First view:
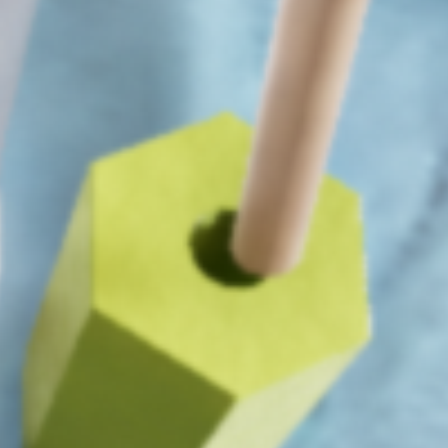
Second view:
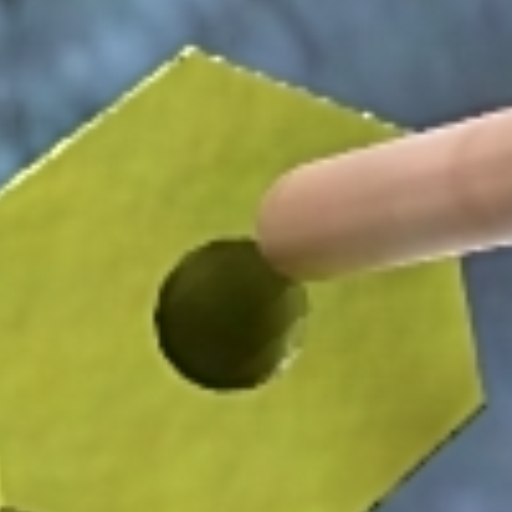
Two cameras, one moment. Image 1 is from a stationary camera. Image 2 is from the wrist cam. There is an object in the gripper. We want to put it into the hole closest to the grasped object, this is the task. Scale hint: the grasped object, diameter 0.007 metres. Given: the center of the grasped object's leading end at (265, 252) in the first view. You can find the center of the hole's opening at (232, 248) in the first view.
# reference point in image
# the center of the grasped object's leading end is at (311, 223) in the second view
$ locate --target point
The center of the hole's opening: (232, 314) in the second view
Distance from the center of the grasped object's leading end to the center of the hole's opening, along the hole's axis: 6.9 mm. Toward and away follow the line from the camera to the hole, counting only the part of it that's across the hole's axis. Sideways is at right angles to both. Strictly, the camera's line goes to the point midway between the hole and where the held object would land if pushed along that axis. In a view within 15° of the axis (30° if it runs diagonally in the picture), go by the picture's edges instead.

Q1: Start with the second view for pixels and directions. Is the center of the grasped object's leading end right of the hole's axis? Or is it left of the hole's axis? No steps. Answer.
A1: right

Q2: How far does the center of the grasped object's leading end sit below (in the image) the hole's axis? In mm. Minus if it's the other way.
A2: -3.9

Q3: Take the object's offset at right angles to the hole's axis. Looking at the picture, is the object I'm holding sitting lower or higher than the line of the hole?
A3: higher

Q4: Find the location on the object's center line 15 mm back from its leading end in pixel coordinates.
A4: (392, 204)

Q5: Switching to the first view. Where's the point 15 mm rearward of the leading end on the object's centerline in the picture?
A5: (289, 148)

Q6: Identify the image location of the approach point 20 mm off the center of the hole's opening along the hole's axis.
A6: (293, 142)

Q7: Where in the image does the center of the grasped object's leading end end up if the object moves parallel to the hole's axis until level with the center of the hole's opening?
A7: (245, 284)

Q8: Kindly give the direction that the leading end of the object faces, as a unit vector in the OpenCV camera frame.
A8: [-0.12, 0.53, 0.84]

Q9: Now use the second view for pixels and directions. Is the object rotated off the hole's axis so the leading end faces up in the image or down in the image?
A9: up

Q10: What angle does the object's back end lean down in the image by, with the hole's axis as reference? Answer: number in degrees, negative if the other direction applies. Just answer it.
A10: 12

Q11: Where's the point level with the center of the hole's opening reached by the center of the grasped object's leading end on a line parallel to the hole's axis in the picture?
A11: (272, 255)

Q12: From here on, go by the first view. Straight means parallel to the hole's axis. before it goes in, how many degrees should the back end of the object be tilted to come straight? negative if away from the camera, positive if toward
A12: +4°

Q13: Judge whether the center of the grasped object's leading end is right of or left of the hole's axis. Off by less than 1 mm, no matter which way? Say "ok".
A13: right

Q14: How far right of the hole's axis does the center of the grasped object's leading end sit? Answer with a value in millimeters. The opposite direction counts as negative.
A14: 3.0
